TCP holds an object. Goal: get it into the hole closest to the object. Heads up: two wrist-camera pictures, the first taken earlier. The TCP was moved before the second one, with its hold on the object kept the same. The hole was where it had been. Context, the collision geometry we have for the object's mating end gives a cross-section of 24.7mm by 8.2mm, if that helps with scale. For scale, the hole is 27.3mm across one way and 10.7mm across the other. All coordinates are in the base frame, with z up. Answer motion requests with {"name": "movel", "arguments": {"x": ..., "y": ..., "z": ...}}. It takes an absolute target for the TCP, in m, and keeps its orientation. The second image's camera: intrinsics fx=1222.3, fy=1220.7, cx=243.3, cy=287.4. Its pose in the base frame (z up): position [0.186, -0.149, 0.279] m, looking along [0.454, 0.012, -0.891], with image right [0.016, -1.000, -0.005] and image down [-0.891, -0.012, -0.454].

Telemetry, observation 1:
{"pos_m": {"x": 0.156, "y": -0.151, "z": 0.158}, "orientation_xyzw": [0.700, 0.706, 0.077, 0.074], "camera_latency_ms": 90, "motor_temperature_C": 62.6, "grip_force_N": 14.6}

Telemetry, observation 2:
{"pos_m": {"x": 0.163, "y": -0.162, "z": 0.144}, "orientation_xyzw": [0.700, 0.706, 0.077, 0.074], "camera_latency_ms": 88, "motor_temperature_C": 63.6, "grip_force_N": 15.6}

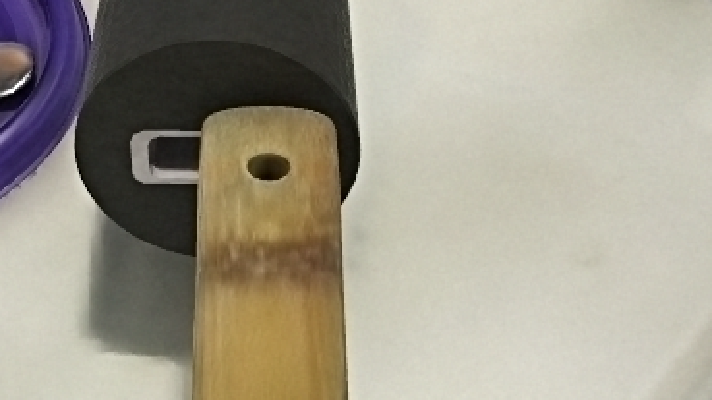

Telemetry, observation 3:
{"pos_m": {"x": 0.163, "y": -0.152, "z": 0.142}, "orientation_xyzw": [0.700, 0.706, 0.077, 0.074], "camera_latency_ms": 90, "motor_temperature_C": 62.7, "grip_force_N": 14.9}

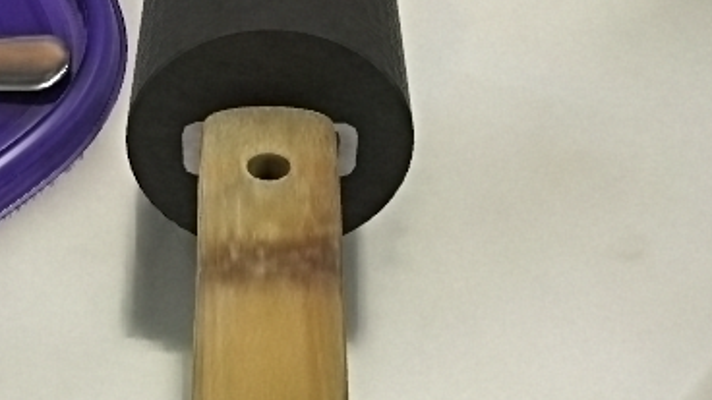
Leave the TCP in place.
{"name": "movel", "arguments": {"x": 0.163, "y": -0.152, "z": 0.142}}

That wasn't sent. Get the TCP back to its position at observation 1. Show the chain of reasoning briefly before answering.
Now at {"x": 0.163, "y": -0.152, "z": 0.142}
Move by {"x": -0.007, "y": 0.001, "z": 0.016}
x: 0.163 - 0.007 = 0.156
y: -0.152 + 0.001 = -0.151
z: 0.142 + 0.016 = 0.158
So: {"name": "movel", "arguments": {"x": 0.156, "y": -0.151, "z": 0.158}}

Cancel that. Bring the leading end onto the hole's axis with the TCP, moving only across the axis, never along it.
{"name": "movel", "arguments": {"x": 0.160, "y": -0.153, "z": 0.132}}
